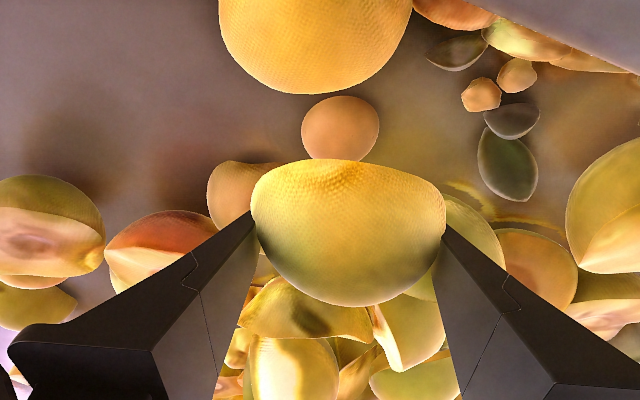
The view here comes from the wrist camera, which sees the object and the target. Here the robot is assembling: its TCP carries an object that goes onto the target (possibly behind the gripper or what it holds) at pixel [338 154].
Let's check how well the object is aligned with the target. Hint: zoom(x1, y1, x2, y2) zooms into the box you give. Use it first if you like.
zoom(190, 70, 490, 370)
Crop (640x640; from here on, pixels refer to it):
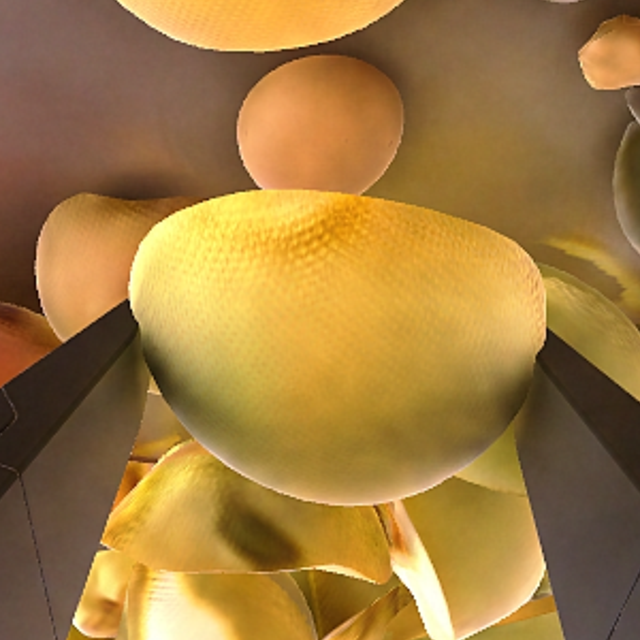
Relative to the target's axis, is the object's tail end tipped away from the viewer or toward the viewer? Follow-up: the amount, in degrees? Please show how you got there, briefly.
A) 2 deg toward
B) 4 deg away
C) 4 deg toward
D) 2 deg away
Leading end at (332, 300)
30 mm back along its center line: (325, 480)
If it were straight, that would be at (328, 474)
The difference has a component of 6.5 px away from the viewer
At about 3.15 px/mm, that's 6.5 / 3.15 = 2.1 mm
Its tail end leans asin(2.1 / 30) = 4° that way, so its leading end points toward the viewer
Answer: B
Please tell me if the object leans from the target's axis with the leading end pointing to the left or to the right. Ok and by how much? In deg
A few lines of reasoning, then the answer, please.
Leading end at (332, 300)
30 mm back along its center line: (325, 480)
If it were straight, that would be at (328, 474)
The difference has a component of 2.4 px to the left
At about 7.17 px/mm, that's 2.4 / 7.17 = 0.3 mm
Its tail end leans asin(0.3 / 30) = 1° that way, so its leading end points to the right
Answer: 1 deg right
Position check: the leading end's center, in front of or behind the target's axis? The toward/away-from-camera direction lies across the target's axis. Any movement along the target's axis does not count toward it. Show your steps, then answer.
Leading end at (332, 300), target at (317, 179)
Gap along the axis ≈ 28.4 mm
Pushed straight on, it lands at (336, 170)
Its miss has a component of 10.1 px toward the viewer
Scale that way ≈ 3.92 px/mm
Offset = 10.1 / 3.92 = 2.6 mm
Answer: in front
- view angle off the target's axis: 47 deg
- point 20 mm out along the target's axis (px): (313, 267)
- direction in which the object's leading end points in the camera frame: [0.07, -0.83, 0.55]
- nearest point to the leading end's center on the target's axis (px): (312, 309)
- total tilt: 4 deg
